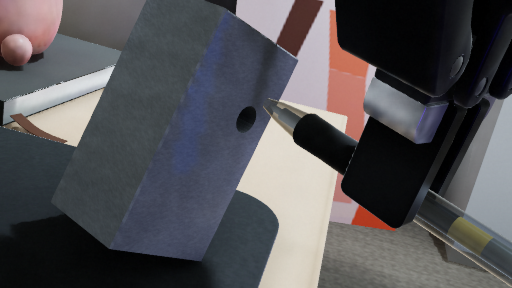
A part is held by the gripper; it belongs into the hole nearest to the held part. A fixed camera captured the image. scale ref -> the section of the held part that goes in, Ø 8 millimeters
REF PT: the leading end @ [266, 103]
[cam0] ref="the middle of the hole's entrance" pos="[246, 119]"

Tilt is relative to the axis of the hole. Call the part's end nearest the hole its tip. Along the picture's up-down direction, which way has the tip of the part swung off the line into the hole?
Upward
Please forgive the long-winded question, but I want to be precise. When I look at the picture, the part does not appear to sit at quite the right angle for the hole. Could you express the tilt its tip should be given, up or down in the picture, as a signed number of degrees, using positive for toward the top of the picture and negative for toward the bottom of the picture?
-7°
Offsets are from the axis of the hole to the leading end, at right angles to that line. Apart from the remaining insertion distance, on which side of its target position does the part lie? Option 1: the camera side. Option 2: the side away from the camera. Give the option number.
1
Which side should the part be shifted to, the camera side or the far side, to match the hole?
The far side, 3 mm.
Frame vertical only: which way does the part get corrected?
Toward the bottom
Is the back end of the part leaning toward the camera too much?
No
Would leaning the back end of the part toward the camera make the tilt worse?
No
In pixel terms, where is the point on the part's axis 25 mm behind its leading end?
[323, 140]
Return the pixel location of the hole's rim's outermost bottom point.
[240, 132]
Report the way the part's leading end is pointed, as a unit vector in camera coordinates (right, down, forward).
[-0.69, -0.49, 0.54]
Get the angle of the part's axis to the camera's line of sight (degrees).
56°
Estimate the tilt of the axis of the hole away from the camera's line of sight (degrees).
52°
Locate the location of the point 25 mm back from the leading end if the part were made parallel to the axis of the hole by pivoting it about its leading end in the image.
[326, 130]
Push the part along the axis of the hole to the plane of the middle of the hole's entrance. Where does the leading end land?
[251, 96]
